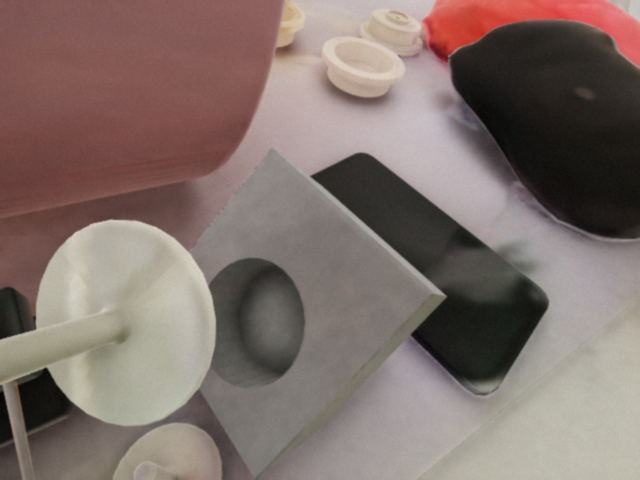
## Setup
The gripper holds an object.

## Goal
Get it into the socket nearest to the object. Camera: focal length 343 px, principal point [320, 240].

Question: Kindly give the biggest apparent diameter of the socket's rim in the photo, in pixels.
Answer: 131

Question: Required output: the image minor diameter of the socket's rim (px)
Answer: 106

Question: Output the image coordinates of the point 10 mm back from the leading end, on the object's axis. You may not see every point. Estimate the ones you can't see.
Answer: [73, 338]

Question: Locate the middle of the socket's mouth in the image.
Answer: [247, 321]

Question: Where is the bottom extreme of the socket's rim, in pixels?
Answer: [249, 389]

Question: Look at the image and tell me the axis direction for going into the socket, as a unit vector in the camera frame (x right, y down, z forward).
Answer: [0.40, 0.16, 0.90]

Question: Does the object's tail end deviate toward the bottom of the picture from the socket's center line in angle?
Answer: yes

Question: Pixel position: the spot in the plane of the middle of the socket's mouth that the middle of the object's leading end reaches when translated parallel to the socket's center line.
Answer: [255, 313]

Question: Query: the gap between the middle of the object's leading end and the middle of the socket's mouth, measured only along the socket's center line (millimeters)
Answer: 39.4

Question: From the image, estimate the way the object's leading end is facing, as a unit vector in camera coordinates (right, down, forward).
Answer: [0.22, -0.02, 0.97]

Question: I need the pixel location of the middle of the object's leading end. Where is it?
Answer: [126, 320]

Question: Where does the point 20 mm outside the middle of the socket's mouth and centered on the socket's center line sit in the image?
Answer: [195, 325]

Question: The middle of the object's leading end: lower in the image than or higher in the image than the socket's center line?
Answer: higher

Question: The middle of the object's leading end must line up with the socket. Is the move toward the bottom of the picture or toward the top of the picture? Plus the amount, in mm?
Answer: 1.8 mm down

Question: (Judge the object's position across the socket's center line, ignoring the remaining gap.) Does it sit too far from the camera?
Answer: No.

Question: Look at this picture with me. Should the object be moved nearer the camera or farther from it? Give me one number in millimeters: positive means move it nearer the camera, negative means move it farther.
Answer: -2.8 mm

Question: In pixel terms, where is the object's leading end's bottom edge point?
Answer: [137, 420]

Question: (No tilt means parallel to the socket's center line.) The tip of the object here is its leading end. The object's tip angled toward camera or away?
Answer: away

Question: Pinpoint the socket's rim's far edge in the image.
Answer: [198, 324]
